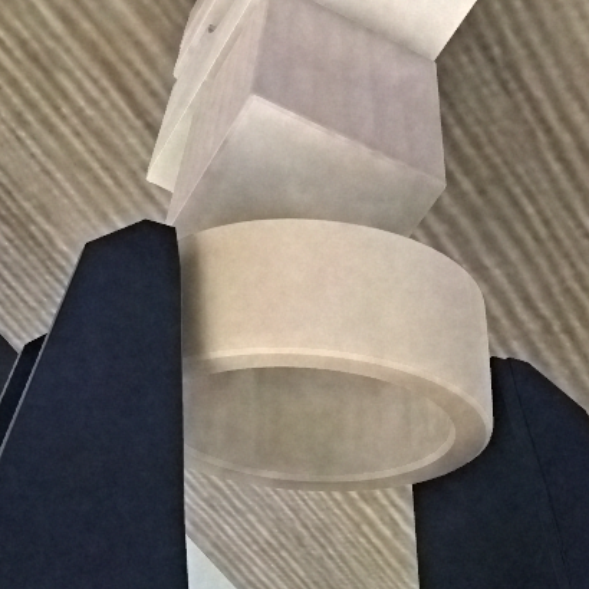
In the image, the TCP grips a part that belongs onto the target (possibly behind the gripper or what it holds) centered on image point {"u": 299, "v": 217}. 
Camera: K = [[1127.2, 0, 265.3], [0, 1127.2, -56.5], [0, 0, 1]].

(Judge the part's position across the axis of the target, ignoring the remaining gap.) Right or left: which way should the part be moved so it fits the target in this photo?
left
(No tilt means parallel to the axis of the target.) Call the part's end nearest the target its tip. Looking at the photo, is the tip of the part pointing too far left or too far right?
It's pointing too far left.
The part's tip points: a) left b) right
a
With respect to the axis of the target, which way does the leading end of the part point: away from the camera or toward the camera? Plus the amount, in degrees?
Toward, 20°
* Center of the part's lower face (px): (308, 306)
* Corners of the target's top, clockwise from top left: (250, 91), (452, 187), (343, 331), (156, 246)
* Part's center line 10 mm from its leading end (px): (304, 388)
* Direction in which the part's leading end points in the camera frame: [0.07, -0.72, 0.69]
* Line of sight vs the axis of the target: 40°
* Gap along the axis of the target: 15.7 mm
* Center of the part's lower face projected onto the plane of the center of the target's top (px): (315, 219)
